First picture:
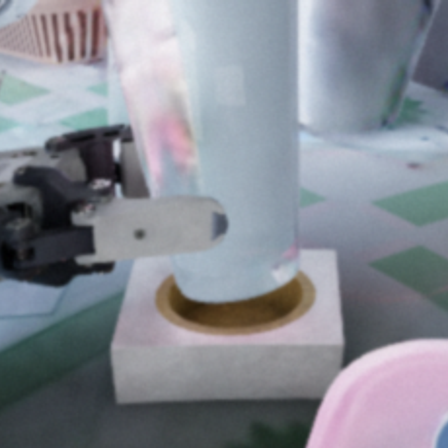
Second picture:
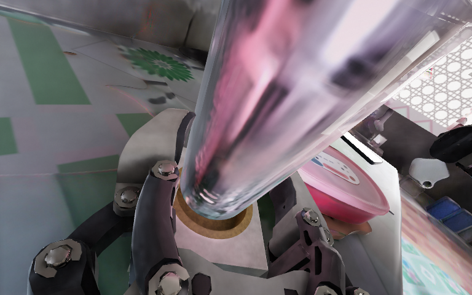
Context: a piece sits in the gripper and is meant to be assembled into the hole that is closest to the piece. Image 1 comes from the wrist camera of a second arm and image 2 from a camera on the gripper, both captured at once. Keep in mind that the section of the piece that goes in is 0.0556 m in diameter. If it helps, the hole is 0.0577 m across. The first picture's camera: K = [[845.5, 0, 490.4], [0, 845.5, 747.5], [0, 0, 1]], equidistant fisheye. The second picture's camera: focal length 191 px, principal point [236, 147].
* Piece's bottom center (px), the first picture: [239, 275]
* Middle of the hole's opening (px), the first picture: [235, 292]
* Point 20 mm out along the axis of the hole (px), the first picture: [236, 252]
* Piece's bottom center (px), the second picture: [214, 186]
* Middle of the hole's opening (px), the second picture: [214, 194]
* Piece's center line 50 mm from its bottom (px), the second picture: [241, 145]
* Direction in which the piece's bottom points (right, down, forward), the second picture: [-0.39, 0.62, 0.68]
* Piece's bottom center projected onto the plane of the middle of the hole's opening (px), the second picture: [211, 192]
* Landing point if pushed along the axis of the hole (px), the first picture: [239, 289]
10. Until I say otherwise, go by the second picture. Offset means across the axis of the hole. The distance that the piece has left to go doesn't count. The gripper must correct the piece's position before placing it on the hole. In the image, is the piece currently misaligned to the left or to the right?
To the left
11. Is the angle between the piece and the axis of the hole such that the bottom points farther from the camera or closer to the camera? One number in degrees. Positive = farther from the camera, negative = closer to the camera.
+10
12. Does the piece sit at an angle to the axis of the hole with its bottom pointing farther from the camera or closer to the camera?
Farther
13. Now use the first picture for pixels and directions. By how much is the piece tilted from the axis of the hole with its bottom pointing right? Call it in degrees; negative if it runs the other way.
+10
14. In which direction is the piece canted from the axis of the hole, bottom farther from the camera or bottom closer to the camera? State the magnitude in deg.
Closer, 4 degrees
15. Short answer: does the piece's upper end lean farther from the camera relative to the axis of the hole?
Yes
